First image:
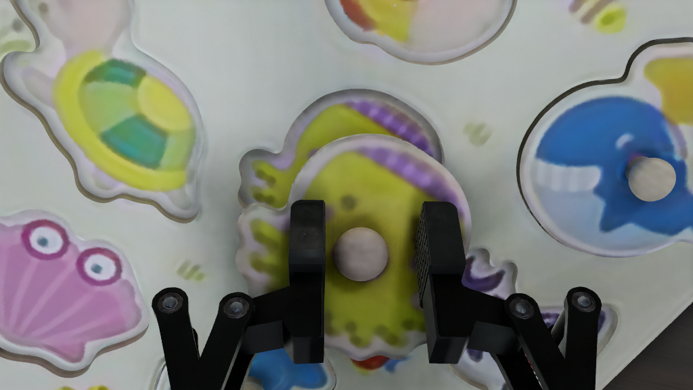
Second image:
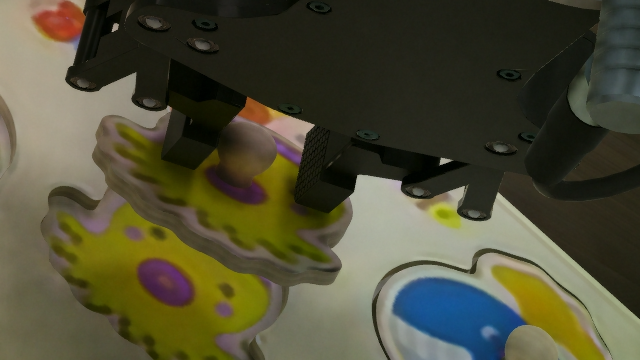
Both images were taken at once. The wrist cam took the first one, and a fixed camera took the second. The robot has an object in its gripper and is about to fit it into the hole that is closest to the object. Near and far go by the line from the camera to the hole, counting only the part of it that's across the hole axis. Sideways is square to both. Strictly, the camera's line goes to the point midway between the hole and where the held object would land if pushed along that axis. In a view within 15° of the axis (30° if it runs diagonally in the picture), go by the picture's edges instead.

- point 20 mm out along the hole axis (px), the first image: [353, 223]
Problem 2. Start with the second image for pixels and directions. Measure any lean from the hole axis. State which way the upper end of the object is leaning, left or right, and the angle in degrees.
Left, 7 degrees
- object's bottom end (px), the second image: [226, 196]
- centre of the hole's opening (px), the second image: [171, 268]
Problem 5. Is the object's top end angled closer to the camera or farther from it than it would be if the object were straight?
It's angled farther from the camera.
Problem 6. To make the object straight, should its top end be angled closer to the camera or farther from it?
It should be angled closer to the camera.
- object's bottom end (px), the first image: [356, 252]
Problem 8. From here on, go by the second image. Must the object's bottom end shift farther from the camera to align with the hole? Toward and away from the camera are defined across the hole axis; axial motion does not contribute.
yes
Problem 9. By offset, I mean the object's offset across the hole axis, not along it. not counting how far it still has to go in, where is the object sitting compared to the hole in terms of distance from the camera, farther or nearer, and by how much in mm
nearer, 3.3 mm
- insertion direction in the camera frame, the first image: [-0.10, -0.42, 0.90]
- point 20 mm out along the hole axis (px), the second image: [209, 211]
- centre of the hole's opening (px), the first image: [345, 192]
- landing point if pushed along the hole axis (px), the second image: [170, 280]
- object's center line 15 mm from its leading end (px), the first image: [360, 271]
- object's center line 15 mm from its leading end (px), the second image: [253, 139]
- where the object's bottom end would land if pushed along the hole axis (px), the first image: [345, 203]
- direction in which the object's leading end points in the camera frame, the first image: [-0.05, -0.20, 0.98]
